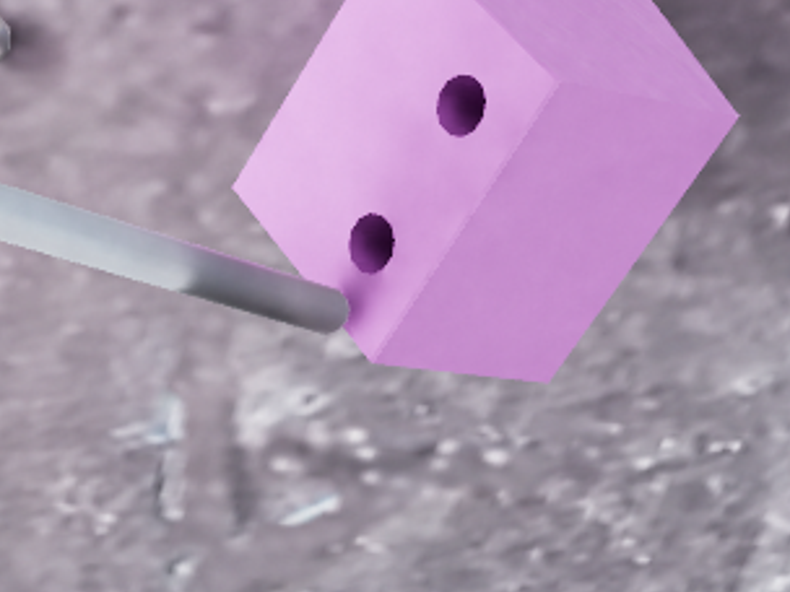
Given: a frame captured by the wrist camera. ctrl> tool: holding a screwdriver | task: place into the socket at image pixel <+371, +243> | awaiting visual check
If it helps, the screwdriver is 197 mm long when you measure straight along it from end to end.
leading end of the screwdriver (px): (337, 314)
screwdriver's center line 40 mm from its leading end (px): (53, 225)
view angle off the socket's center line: 46°

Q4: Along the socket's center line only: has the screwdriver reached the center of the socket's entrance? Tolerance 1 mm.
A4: yes
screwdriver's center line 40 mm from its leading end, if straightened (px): (41, 277)
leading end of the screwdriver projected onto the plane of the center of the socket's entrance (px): (339, 314)

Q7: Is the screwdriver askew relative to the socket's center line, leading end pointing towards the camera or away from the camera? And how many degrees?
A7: away, 1°

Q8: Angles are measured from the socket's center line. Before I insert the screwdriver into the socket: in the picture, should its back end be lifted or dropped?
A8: Dropped

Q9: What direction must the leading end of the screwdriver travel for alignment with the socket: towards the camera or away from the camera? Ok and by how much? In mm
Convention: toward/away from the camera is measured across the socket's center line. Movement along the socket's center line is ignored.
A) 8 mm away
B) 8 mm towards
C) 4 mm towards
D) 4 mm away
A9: C

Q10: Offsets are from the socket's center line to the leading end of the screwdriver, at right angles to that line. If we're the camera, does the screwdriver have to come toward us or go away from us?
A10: toward us

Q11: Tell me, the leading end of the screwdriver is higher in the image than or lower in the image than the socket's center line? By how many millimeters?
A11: lower, 8 mm

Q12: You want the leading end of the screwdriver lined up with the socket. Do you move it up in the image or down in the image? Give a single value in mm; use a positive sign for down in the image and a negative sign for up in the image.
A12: -8
